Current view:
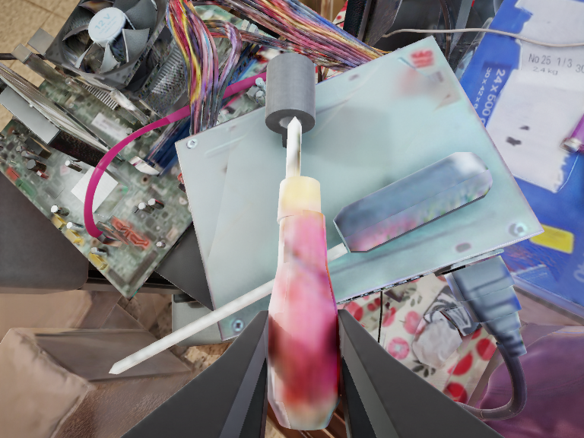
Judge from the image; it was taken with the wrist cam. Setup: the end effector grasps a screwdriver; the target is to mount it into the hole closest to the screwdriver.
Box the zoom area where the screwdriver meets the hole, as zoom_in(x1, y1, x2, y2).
zoom_in(230, 60, 370, 200)
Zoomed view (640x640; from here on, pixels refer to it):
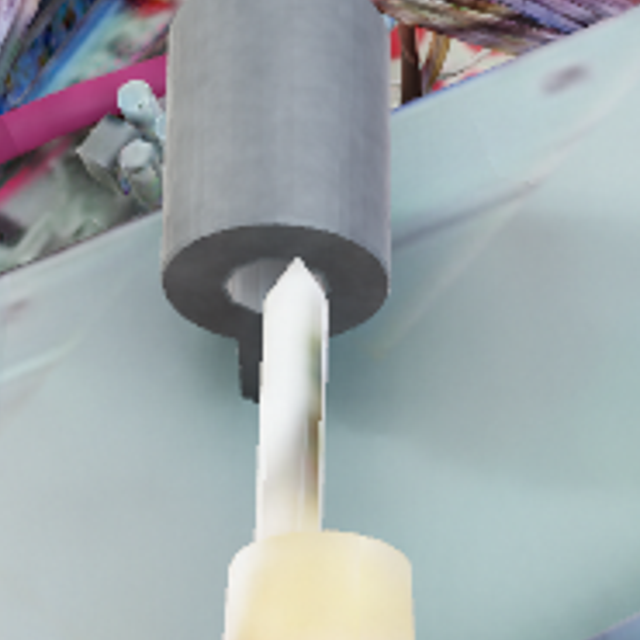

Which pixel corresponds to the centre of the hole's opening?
(275, 288)

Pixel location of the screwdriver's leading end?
(297, 255)

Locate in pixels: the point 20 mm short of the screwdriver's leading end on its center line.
(292, 452)

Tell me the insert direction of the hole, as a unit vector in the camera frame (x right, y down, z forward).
[0.01, -0.97, 0.24]

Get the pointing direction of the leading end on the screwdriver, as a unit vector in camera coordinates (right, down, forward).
[0.03, -0.94, 0.34]

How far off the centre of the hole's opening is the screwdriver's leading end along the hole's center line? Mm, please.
2.1 mm

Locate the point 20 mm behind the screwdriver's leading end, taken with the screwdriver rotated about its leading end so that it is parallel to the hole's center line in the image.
(295, 462)

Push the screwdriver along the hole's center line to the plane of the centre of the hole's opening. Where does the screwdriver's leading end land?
(298, 234)

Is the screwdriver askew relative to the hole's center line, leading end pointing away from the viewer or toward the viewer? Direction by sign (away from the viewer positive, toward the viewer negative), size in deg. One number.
6

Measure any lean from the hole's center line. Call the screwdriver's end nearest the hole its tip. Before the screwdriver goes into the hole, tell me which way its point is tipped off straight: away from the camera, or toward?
Away

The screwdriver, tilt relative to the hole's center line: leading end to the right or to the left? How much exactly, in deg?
1° right

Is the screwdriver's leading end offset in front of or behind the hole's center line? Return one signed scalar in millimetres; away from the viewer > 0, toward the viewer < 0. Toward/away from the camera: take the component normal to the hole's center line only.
-9.2
